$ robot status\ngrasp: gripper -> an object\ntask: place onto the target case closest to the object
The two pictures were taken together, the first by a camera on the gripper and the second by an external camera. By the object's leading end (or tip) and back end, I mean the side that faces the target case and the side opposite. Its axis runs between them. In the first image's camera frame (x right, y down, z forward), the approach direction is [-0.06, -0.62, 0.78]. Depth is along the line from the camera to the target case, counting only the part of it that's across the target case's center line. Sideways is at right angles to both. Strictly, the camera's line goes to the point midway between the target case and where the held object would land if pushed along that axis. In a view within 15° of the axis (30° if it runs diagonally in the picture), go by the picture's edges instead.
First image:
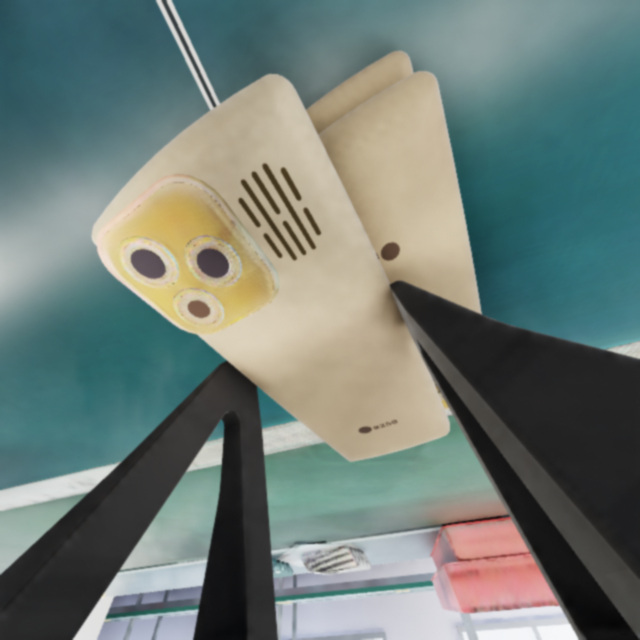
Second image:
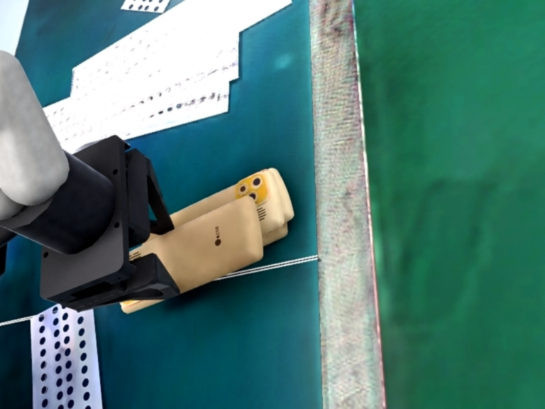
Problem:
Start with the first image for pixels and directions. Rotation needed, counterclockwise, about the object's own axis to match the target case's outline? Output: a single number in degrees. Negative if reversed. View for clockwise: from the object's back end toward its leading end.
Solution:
2
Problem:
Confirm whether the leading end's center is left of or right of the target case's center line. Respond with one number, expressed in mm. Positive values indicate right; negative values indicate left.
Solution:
-29.6
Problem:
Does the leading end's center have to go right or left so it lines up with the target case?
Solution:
Right
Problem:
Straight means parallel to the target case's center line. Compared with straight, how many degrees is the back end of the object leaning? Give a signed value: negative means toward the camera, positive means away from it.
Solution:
-2°
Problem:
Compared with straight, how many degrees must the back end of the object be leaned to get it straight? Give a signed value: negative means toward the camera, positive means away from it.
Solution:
+2°
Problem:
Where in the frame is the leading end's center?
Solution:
[332, 358]
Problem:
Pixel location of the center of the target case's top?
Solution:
[411, 334]
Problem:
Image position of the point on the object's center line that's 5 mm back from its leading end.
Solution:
[333, 369]
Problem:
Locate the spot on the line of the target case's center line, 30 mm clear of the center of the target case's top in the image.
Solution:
[451, 407]
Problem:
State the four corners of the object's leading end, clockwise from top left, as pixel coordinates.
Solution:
[82, 225], [285, 42], [451, 421], [346, 451]
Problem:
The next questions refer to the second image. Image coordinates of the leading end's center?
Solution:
[187, 257]
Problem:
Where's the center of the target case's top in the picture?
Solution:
[203, 224]
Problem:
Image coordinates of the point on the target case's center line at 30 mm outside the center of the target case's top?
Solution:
[181, 210]
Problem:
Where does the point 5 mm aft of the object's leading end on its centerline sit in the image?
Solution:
[183, 255]
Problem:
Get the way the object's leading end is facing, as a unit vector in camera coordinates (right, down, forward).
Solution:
[0.51, 0.37, 0.78]
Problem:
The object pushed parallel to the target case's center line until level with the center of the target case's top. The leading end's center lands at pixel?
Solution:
[193, 260]
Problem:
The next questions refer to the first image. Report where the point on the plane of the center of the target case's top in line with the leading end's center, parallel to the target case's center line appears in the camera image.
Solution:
[330, 342]
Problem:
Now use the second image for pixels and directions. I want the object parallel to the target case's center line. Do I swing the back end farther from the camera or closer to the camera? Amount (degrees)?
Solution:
Closer, 1°
